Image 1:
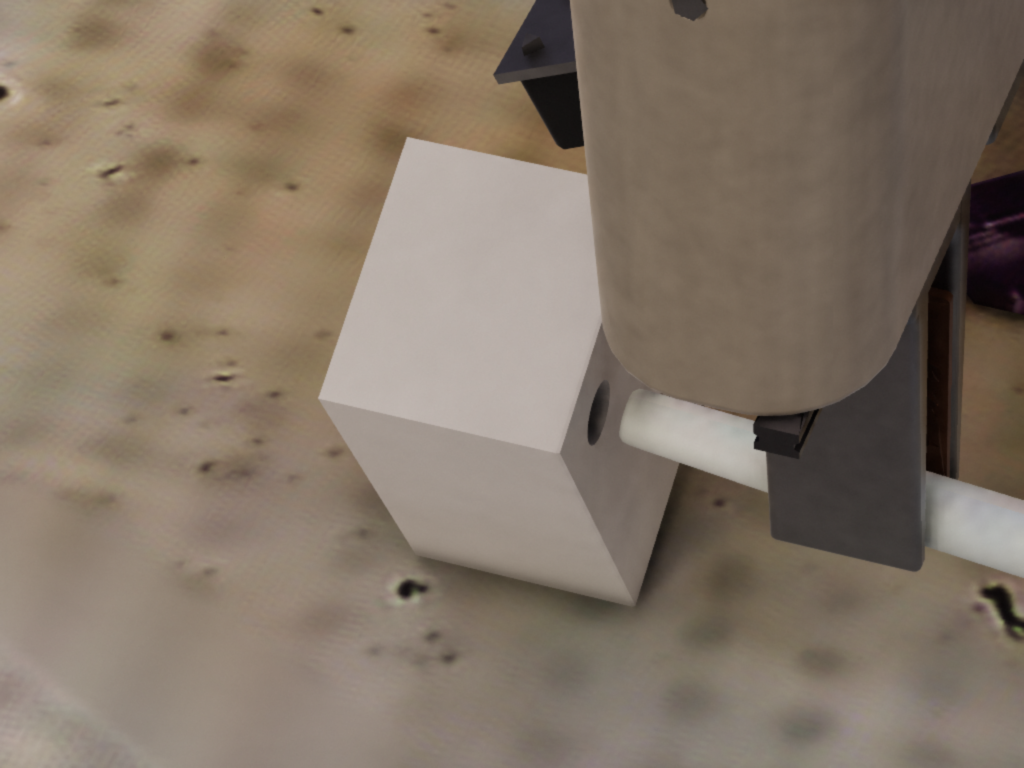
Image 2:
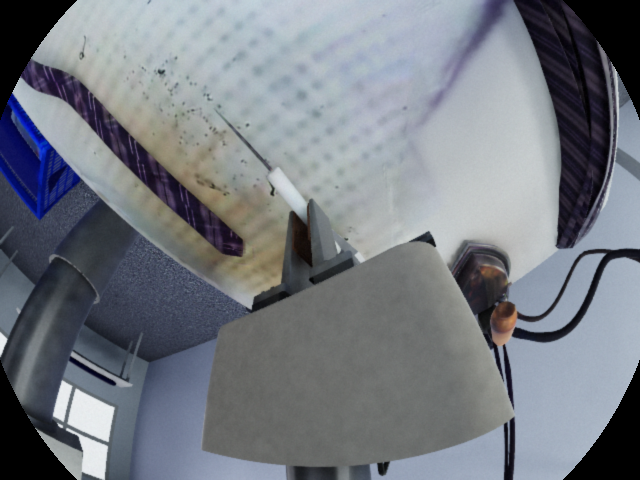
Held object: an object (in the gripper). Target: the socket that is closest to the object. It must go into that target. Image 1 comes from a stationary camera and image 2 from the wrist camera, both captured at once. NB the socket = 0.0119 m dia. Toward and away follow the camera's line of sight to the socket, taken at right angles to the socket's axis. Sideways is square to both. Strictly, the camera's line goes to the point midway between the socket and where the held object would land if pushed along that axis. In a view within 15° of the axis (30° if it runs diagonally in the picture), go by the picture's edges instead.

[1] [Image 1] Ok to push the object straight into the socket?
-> No. Swing the object's rear end 4 degrees up in the image and 5 degrees closer to the camera, pivoting on its leading end. Move the object 0.9 mm down in the image and 1.3 mm farther from the camera. Then push it straight in.
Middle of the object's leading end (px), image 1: (625, 413)
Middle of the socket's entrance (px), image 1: (598, 412)
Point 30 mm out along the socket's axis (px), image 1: (761, 449)
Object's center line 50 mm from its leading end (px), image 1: (898, 497)
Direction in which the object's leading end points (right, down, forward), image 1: [-0.94, -0.29, 0.19]
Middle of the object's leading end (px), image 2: (336, 252)
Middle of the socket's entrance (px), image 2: (339, 254)
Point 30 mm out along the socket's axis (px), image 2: (321, 235)
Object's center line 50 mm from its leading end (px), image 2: (305, 213)
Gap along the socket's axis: 5.2 mm
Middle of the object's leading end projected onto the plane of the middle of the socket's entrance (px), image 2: (339, 255)
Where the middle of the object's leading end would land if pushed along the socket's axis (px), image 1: (598, 407)
